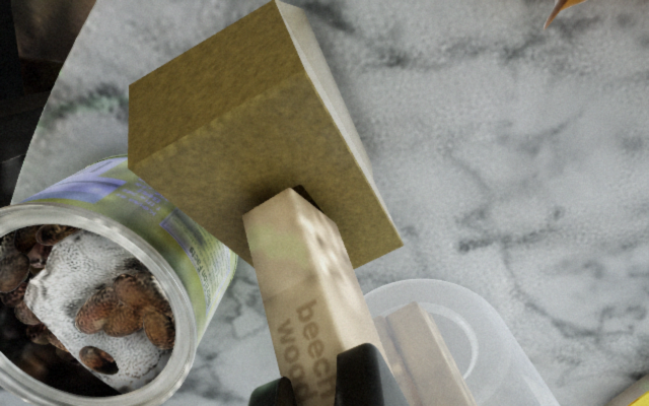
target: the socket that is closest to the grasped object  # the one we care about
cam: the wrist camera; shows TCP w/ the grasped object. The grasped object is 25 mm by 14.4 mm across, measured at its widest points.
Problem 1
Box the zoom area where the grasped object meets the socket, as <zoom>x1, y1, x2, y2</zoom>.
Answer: <zoom>110, 56, 460, 406</zoom>
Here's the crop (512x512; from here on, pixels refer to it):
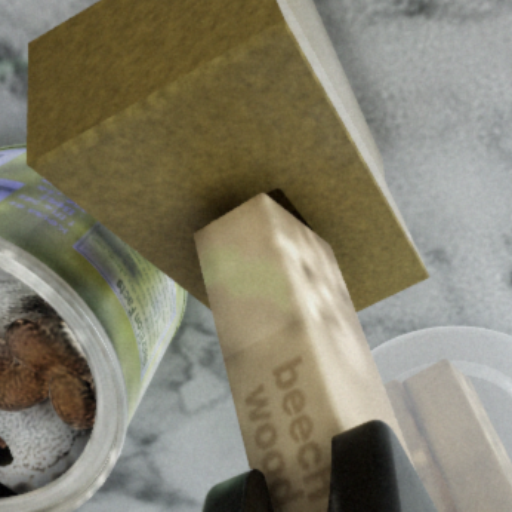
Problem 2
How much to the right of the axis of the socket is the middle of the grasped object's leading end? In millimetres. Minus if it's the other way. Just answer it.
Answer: 0
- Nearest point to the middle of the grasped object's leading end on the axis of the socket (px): (274, 260)
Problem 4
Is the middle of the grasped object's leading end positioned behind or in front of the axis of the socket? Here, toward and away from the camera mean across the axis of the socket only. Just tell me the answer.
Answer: In front
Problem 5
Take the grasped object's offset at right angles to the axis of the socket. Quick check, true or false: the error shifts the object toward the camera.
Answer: True
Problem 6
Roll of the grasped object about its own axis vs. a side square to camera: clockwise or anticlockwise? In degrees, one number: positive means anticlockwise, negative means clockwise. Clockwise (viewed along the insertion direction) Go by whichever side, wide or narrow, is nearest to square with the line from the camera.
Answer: 23
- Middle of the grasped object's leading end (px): (265, 238)
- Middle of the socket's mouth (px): (270, 248)
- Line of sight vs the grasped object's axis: 58 degrees
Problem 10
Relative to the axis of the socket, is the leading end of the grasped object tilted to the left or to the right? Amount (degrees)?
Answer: 1 degree left
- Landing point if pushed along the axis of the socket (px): (262, 225)
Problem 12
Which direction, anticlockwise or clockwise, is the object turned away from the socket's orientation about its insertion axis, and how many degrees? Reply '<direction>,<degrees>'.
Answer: anticlockwise,7
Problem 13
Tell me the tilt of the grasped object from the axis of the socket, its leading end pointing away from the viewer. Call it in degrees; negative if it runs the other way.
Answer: -6
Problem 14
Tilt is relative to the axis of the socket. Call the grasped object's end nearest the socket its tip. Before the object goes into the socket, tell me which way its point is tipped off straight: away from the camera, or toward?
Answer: Toward
